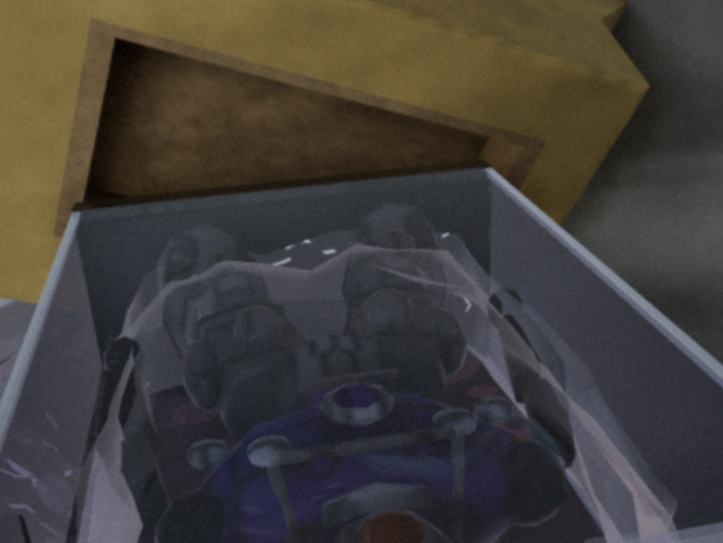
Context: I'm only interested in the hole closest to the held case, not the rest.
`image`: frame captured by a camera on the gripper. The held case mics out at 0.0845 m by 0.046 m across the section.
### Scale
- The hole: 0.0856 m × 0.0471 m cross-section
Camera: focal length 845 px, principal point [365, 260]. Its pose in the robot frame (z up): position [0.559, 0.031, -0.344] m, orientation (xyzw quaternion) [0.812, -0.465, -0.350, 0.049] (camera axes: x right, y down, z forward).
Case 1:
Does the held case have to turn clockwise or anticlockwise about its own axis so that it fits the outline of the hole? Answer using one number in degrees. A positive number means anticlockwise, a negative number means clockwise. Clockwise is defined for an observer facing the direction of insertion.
-20
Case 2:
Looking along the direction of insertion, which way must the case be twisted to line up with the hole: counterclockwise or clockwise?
clockwise
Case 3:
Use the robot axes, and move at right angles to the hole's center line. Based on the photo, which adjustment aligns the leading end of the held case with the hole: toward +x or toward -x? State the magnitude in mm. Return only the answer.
+x, 16 mm
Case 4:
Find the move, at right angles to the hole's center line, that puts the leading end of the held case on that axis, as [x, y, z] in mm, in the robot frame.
[16.1, 2.5, 1.6]
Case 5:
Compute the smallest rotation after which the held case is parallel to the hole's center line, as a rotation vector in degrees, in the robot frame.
[2, -14, -12]
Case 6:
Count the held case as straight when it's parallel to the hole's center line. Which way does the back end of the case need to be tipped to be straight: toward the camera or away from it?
The back end needs to be tipped away from the camera.
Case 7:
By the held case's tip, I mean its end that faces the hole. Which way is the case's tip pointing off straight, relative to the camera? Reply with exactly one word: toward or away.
away
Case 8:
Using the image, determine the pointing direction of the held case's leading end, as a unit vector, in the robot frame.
[-0.34, 0.59, -0.73]
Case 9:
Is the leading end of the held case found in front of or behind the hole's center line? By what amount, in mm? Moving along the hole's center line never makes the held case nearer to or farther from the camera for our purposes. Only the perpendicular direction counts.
Behind, 16 mm
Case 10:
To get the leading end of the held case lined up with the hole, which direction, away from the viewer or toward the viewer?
Toward
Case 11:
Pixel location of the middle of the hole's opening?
[299, 188]
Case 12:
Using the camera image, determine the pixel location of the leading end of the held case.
[295, 281]
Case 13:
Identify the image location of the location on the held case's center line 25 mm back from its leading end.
[311, 334]
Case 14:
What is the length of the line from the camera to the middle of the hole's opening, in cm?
18.2 cm
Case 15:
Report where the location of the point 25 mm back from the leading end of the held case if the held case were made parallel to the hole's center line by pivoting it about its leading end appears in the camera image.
[303, 368]
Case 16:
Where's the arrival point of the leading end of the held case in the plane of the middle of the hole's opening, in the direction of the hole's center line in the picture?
[293, 247]
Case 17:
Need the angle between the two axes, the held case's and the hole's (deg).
19 deg
